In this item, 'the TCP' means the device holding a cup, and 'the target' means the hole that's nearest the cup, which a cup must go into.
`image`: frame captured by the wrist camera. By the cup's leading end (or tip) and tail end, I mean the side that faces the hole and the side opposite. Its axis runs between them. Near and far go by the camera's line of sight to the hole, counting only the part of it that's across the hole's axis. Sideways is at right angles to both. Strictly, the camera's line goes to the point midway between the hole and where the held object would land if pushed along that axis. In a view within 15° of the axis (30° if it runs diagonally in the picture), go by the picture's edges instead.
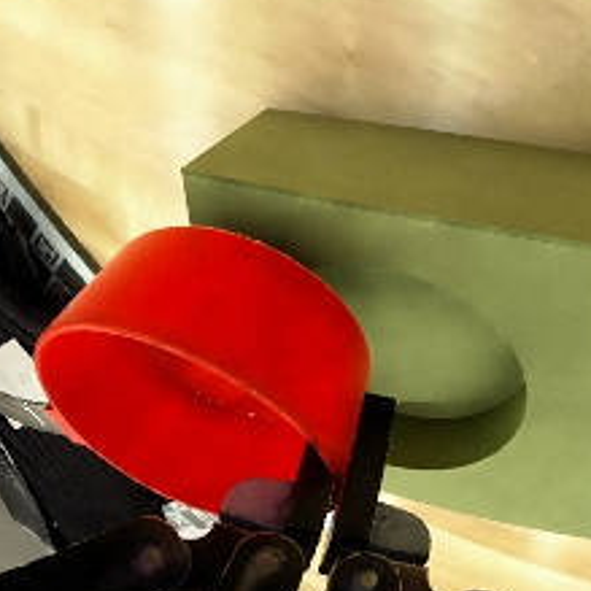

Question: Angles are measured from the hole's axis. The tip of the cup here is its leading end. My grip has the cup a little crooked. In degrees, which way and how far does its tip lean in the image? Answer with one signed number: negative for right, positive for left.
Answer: 9.2°
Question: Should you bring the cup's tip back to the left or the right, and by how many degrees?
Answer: The right, 9.2°
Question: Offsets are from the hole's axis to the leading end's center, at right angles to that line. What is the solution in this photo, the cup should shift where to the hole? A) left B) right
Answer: B
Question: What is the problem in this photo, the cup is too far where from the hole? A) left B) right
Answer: A
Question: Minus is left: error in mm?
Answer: -38.1 mm
